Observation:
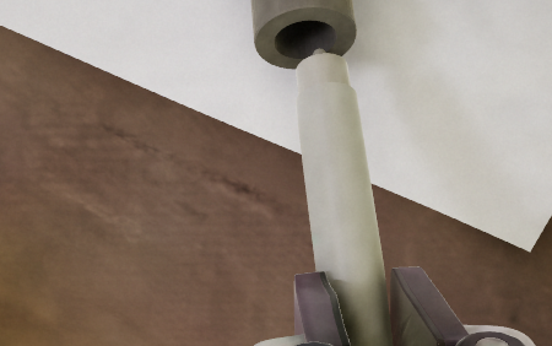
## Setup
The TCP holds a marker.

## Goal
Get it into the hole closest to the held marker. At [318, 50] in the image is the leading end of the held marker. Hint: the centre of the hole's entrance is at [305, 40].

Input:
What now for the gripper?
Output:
Tilt the marker's rear end 2.3 deg away from the viewer, pivoting on its leading end. Move the marker 3.3 mm to the left and 3.1 mm toward the viewer. Then push it straight in.
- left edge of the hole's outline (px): [274, 44]
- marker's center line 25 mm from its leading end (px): [329, 129]
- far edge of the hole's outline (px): [307, 58]
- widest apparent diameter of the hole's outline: 63 px
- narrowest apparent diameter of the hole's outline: 38 px
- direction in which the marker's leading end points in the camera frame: [-0.06, -0.90, 0.43]
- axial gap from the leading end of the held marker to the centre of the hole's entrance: 1.5 mm
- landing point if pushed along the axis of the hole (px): [318, 45]
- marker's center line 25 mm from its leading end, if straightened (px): [328, 131]
